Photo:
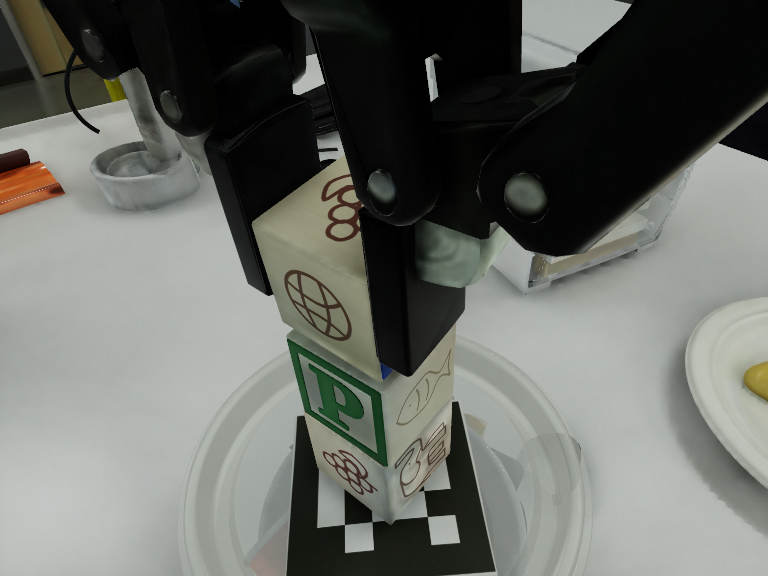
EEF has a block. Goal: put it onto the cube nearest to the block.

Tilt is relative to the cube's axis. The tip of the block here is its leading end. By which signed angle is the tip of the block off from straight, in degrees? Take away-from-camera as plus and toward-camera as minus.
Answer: +6°
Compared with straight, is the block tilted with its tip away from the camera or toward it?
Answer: It's tilted with its tip away from the camera.
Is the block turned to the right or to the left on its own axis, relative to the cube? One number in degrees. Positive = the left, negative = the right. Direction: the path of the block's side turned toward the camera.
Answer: 0
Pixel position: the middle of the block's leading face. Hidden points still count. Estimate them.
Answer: (370, 309)
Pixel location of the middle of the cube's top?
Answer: (371, 324)
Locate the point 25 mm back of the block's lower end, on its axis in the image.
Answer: (359, 225)
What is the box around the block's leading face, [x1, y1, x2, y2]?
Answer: [280, 249, 459, 385]
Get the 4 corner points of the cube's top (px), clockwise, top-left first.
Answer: (282, 335), (363, 270), (459, 313), (382, 394)
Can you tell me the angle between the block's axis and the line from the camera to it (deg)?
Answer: 41°
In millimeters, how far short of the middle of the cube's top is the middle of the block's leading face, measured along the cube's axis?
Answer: 5.0 mm
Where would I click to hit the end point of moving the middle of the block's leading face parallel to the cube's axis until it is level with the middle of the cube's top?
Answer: (372, 324)
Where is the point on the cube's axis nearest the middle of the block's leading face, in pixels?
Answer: (370, 308)
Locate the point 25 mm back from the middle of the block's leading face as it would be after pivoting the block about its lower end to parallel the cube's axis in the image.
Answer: (361, 216)
